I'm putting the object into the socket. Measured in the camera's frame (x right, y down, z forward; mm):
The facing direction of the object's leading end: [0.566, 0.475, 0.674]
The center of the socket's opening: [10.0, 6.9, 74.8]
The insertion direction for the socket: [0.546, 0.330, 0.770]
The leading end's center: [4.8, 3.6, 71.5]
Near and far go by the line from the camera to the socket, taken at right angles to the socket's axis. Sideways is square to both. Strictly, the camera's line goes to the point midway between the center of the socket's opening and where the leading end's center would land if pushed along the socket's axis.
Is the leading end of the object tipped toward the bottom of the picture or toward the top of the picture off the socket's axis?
down

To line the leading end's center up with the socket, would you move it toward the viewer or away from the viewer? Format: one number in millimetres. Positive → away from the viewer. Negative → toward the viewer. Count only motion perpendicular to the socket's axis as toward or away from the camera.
-2.7

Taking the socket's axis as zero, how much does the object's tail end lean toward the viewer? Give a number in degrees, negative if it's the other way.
-8

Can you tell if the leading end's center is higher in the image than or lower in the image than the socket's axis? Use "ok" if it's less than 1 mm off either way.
ok
